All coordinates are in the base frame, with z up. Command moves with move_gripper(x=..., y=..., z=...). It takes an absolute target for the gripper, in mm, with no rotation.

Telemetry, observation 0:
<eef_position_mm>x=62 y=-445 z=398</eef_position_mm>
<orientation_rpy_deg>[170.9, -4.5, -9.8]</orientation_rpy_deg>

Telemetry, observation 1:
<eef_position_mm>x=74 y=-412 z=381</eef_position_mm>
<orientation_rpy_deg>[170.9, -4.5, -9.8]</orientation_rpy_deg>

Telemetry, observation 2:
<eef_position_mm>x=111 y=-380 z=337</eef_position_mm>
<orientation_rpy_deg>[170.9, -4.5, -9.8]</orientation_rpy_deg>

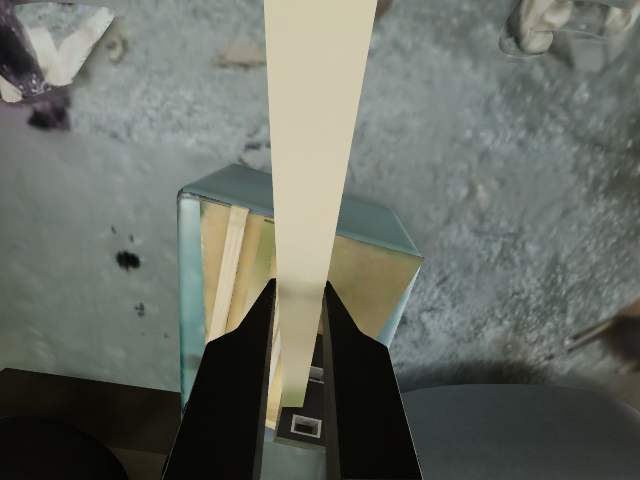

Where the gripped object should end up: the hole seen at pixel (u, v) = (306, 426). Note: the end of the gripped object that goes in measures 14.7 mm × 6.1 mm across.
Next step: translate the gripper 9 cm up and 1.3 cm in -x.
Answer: move_gripper(x=98, y=-380, z=427)
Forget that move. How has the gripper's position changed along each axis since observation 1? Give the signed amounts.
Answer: x=37 y=32 z=-44
